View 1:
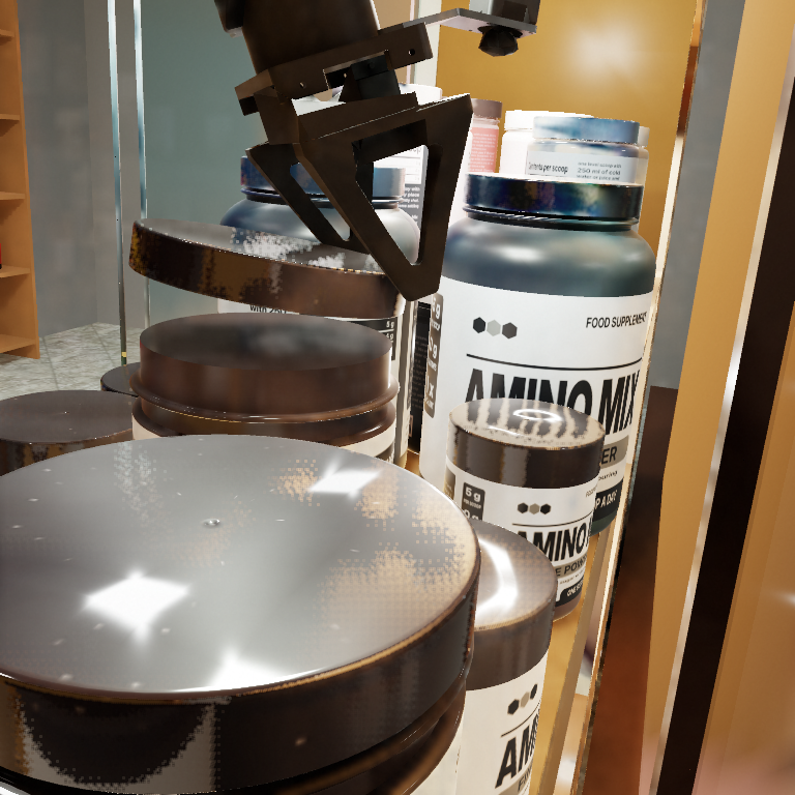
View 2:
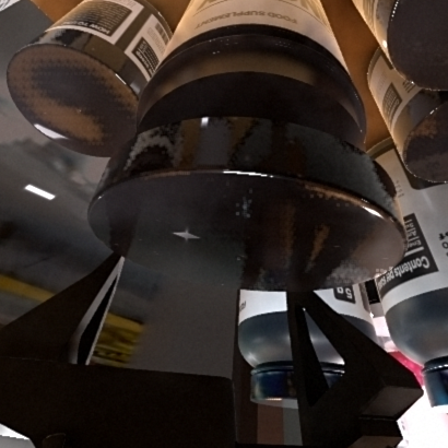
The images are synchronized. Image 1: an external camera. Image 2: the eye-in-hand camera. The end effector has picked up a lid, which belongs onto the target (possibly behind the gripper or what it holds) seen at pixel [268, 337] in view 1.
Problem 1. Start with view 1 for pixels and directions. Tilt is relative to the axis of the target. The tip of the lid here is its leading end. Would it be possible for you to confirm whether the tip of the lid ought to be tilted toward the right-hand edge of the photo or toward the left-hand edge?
It ought to be tilted toward the right-hand edge.
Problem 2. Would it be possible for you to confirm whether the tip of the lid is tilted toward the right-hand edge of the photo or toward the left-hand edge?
It is tilted toward the left-hand edge.
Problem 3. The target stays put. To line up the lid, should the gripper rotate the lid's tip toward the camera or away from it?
Rotate the tip 2° away from the camera.
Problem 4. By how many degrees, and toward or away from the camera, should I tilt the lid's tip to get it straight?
2 degrees, away from the camera.
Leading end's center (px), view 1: (270, 286)
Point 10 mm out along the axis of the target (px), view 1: (269, 316)
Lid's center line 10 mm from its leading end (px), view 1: (273, 264)
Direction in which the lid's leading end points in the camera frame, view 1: [-0.19, 0.95, 0.24]
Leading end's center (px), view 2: (244, 215)
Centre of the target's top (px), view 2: (246, 177)
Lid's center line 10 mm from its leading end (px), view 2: (242, 236)
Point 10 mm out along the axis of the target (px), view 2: (245, 192)
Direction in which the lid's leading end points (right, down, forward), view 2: [0.10, -0.83, 0.55]
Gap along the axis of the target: 23.7 mm
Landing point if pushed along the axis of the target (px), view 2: (246, 177)
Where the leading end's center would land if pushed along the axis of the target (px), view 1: (269, 337)
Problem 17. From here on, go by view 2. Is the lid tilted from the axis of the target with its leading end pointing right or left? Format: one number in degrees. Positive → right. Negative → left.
2
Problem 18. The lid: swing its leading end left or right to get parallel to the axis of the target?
Left
